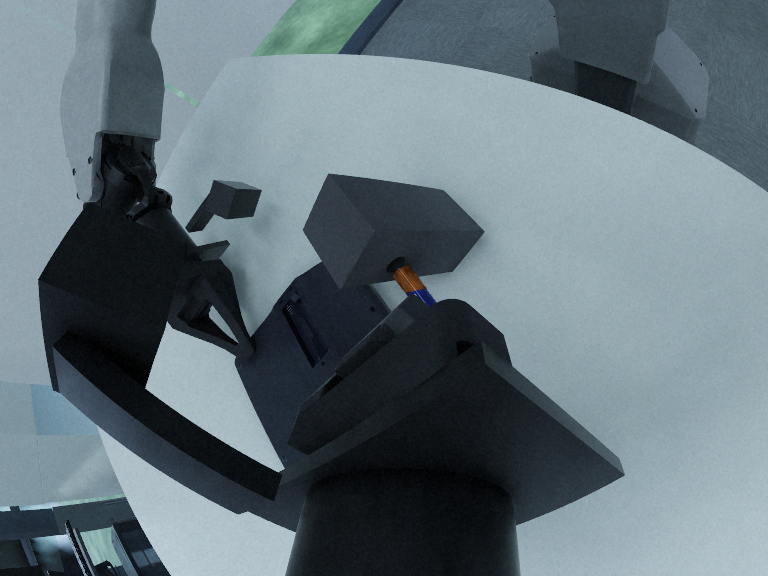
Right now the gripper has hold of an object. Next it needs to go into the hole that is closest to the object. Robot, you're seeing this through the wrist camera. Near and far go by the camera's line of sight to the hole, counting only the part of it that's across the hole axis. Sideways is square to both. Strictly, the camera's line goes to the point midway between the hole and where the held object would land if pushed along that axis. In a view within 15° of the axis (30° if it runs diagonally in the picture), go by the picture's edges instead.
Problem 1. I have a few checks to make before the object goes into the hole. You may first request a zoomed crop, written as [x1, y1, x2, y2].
[380, 230, 480, 330]
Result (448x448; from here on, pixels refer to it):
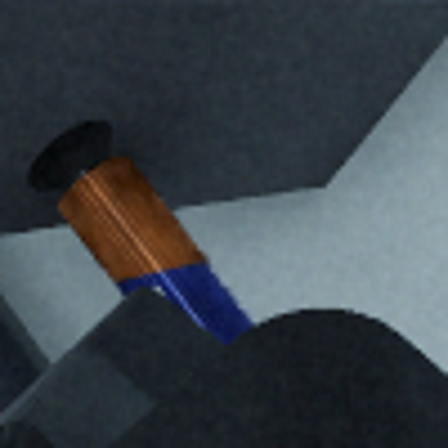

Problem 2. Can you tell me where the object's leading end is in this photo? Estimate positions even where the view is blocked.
[86, 174]

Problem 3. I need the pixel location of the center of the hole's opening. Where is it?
[71, 155]

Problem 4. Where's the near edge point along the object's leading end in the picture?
[79, 164]

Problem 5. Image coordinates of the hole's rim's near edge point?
[56, 137]

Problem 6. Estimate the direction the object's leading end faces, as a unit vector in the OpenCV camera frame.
[-0.58, -0.78, 0.24]

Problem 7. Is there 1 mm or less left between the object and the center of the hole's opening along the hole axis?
Yes

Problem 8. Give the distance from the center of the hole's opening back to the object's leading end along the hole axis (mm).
0.5

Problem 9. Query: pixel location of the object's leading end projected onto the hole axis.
[73, 158]

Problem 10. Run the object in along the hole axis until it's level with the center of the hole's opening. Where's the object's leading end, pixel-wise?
[84, 171]

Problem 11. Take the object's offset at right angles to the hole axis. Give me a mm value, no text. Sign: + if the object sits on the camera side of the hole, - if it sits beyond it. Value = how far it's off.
-5.3

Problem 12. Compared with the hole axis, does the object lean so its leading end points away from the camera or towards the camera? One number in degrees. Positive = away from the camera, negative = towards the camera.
-10.4

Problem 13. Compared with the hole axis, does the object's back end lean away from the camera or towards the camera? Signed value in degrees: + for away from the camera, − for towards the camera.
+10.4
